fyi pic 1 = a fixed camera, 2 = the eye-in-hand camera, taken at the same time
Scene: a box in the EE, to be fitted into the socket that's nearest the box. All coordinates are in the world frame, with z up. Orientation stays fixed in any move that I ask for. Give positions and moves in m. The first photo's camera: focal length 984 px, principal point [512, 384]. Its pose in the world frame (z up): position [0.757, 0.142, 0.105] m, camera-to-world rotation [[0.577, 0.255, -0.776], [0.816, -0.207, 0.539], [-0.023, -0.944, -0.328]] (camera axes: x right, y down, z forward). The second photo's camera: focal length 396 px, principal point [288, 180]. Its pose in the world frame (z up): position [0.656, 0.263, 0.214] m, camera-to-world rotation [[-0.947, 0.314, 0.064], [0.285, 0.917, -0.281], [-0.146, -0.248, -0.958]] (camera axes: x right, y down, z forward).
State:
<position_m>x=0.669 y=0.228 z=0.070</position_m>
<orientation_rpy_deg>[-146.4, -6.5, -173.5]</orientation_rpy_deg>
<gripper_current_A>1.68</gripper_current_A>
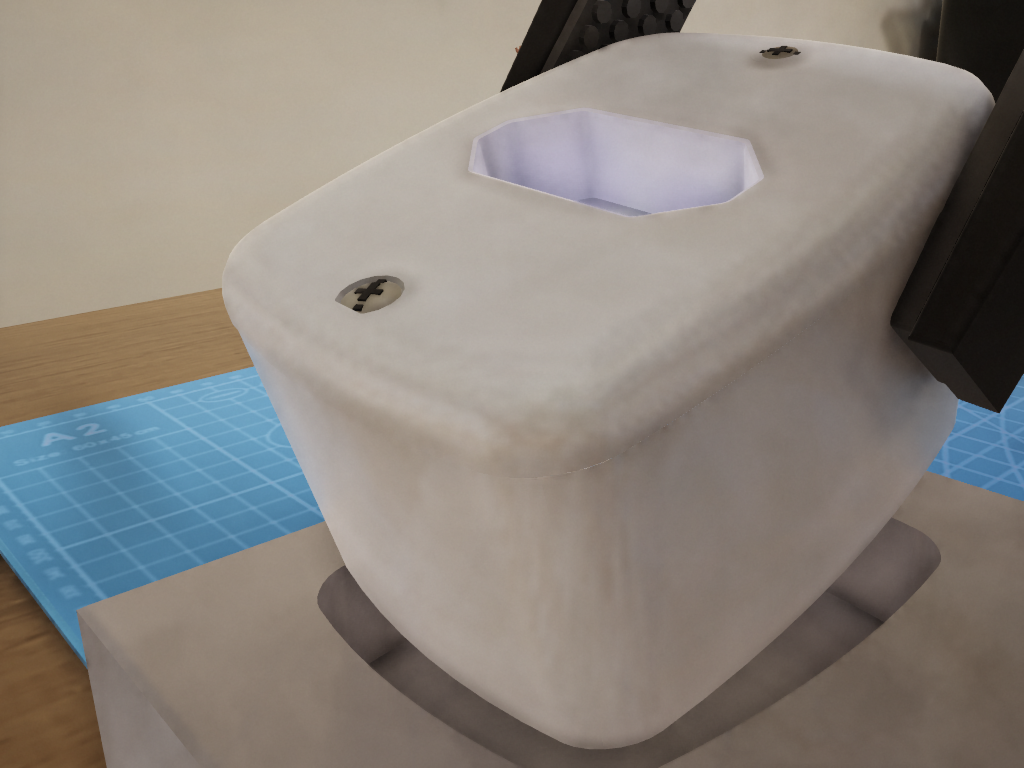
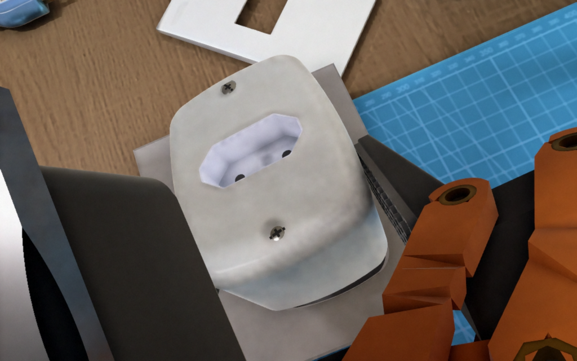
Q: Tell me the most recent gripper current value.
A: 1.68 A
